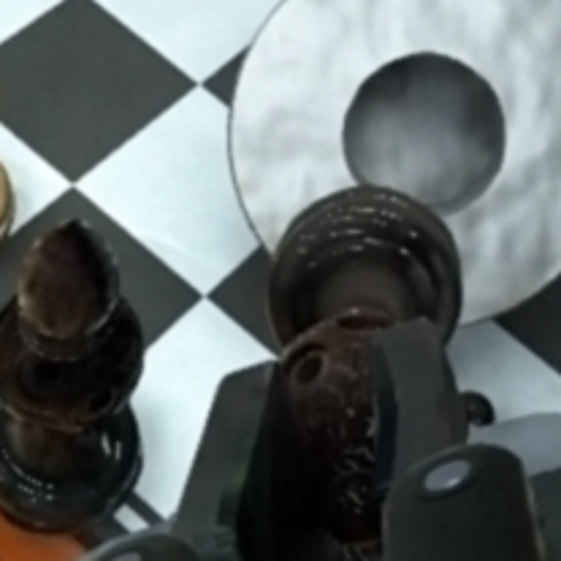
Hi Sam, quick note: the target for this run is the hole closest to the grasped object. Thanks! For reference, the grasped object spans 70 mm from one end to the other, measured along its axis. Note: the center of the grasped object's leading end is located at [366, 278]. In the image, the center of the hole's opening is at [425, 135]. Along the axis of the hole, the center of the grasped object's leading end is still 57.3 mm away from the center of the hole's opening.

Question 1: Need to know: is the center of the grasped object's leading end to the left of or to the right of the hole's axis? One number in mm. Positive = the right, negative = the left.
-9.9
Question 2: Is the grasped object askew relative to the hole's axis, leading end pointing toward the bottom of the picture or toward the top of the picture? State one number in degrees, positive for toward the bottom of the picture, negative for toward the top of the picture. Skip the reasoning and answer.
-11
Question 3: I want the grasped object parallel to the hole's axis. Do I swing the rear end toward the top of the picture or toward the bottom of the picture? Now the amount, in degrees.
Up, 11°
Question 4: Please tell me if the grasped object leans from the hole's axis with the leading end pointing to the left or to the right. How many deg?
Left, 1°
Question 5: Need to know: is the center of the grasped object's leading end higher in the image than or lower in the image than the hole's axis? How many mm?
Lower, 16.8 mm
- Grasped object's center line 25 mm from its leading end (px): [365, 345]
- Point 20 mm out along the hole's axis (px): [427, 144]
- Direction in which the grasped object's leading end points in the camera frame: [-0.05, -0.21, 0.98]
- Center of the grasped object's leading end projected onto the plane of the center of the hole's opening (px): [372, 225]
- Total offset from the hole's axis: 19.5 mm
